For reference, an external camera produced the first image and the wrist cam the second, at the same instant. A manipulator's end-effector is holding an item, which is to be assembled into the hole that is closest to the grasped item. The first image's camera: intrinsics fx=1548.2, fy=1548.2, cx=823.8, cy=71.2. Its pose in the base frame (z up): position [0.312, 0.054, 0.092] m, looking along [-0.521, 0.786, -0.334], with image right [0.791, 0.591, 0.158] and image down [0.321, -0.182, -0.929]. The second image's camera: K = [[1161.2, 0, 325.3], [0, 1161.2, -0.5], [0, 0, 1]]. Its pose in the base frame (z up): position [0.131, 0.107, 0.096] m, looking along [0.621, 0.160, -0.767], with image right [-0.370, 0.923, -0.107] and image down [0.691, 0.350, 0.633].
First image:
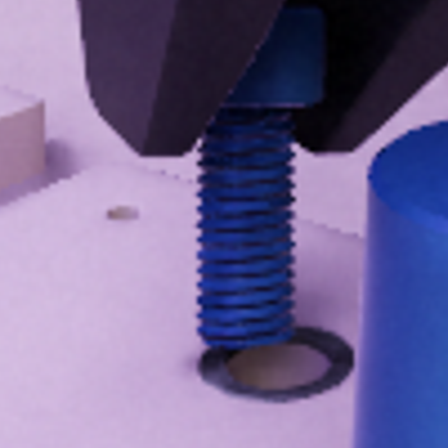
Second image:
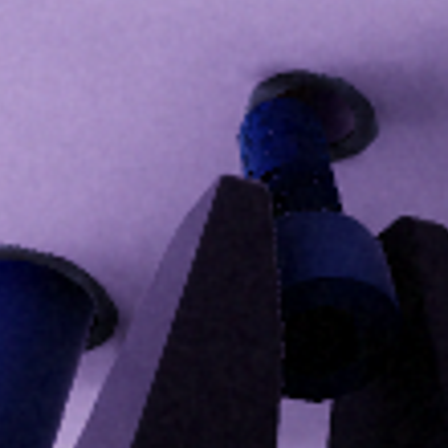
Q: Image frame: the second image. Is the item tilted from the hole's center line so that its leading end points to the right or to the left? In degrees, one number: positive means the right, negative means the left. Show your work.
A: Leading end at (279, 129)
20 mm back along its center line: (307, 268)
If it were straight, that would be at (245, 304)
The difference has a component of 53.8 px to the right
At about 12.28 px/mm, that's 53.8 / 12.28 = 4.4 mm
Its rear end leans asin(4.4 / 20) = 13° that way, so its leading end points to the left
Answer: -13

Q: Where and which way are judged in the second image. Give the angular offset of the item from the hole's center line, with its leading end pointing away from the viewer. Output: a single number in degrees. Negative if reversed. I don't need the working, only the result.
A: +14
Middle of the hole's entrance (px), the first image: (278, 361)
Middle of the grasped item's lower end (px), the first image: (245, 336)
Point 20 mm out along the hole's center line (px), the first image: (288, 154)
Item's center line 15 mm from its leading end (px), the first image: (246, 162)
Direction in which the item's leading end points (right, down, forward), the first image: [-0.02, 1.00, 0.05]
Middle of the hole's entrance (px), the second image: (310, 119)
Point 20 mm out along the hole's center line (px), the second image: (283, 286)
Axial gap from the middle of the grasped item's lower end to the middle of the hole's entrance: 3.3 mm
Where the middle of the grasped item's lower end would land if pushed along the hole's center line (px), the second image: (284, 105)
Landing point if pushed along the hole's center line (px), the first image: (244, 370)
